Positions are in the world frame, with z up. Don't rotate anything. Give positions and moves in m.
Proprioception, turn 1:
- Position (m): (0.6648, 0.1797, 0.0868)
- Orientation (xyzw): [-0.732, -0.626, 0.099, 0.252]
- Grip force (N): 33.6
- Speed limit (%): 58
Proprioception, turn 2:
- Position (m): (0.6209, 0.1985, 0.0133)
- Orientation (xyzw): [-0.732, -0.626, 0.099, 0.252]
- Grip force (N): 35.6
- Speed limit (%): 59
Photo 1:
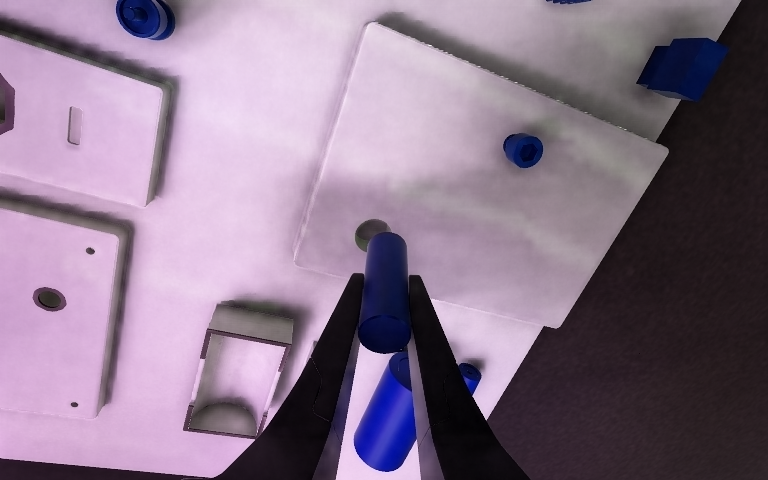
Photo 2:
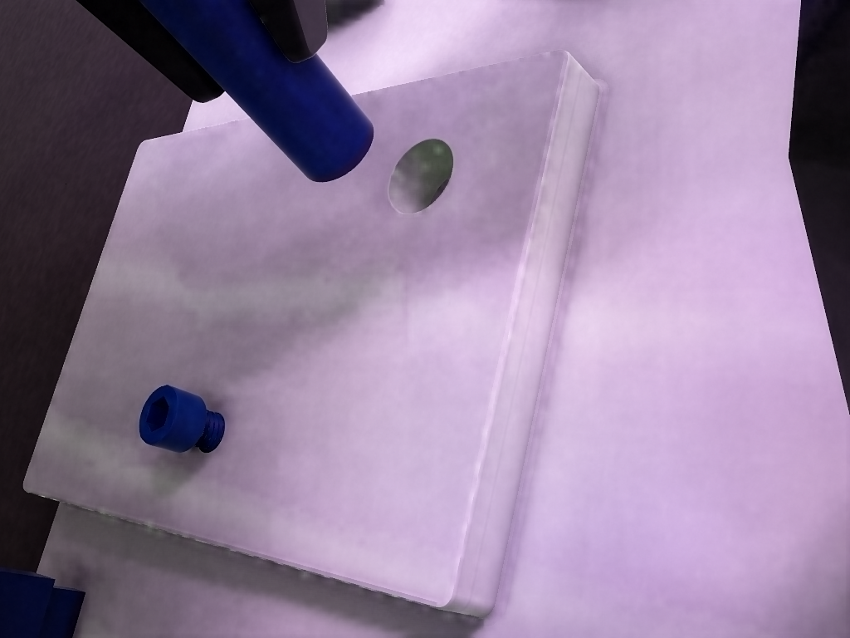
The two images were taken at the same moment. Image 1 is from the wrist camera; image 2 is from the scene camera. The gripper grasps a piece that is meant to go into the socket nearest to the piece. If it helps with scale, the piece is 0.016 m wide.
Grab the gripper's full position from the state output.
(0.6209, 0.1985, 0.0133)

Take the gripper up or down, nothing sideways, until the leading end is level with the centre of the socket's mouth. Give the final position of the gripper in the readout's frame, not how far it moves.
(0.6209, 0.1985, -0.0081)

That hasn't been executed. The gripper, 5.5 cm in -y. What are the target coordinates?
(0.6209, 0.1435, 0.0133)
